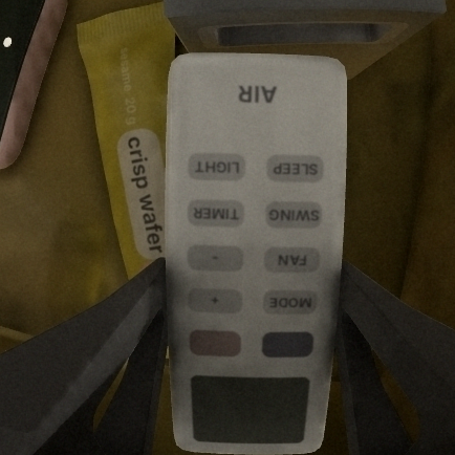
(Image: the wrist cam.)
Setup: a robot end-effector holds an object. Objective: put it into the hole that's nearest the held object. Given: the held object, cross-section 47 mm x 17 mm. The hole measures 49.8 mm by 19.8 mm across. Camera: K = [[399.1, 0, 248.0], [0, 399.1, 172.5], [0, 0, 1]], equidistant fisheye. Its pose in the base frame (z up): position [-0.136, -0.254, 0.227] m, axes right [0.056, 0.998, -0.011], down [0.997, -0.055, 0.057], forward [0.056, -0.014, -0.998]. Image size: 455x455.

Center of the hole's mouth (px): (303, 34)
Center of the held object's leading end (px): (258, 58)
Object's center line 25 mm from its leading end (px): (256, 149)
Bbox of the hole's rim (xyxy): [212, 24, 396, 46]
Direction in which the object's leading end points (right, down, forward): [0.02, -1.00, -0.04]
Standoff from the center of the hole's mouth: 8 mm
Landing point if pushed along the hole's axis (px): (256, 32)
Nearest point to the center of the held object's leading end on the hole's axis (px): (305, 59)
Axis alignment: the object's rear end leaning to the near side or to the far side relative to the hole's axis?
Near side
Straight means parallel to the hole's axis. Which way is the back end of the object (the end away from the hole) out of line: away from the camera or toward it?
Toward it
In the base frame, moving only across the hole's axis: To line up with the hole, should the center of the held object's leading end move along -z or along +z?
-z
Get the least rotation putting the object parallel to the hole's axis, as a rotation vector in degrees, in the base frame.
[0, 1, 4]
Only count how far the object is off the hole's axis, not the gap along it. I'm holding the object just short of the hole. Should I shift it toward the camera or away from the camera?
I should shift it away from the camera.
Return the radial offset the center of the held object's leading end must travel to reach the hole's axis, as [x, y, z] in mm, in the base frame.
[0.0, 13.4, -3.3]
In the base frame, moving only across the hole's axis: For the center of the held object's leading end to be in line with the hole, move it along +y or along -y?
+y
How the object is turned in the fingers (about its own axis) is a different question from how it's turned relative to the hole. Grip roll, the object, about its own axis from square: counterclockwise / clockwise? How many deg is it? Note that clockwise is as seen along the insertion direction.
1 degree counterclockwise
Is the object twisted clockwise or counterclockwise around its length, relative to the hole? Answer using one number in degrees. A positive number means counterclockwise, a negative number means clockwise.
0
